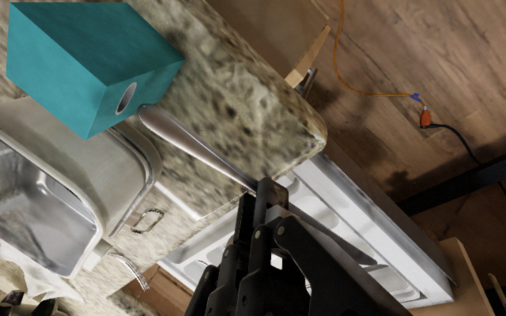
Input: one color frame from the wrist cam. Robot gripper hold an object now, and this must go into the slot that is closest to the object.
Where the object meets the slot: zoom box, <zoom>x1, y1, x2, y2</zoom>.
<zoom>90, 80, 230, 220</zoom>
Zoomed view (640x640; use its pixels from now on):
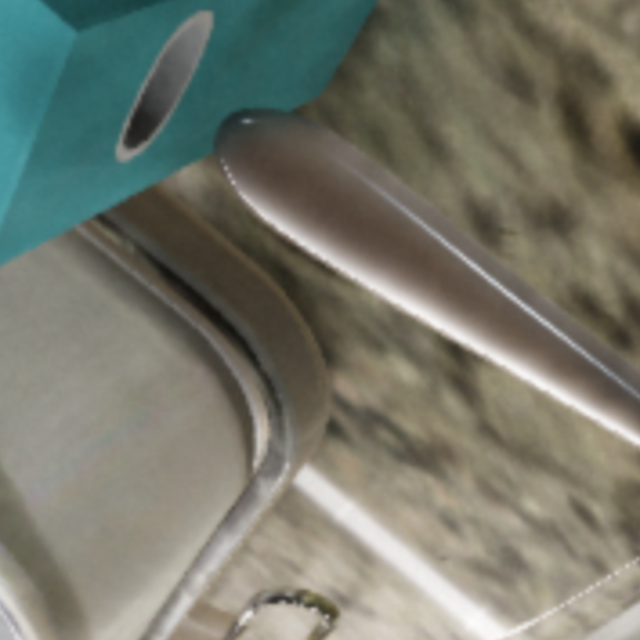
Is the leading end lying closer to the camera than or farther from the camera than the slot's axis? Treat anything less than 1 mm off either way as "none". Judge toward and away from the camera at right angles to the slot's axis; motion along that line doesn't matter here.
farther
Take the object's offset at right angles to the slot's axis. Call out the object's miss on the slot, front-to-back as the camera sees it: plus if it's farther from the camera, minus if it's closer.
+7.7 mm
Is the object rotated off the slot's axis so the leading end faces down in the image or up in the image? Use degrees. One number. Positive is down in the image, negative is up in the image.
8
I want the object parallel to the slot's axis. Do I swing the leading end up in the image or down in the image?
up
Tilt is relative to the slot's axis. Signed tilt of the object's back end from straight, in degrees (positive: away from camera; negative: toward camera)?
+9°
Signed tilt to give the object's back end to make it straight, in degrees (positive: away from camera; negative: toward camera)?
-9°
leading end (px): (219, 124)
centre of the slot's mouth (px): (164, 89)
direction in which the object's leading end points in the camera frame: [-0.76, -0.56, -0.33]
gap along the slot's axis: 4.8 mm
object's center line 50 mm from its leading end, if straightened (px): (522, 390)
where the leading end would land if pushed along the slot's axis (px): (188, 97)
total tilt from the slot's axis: 12°
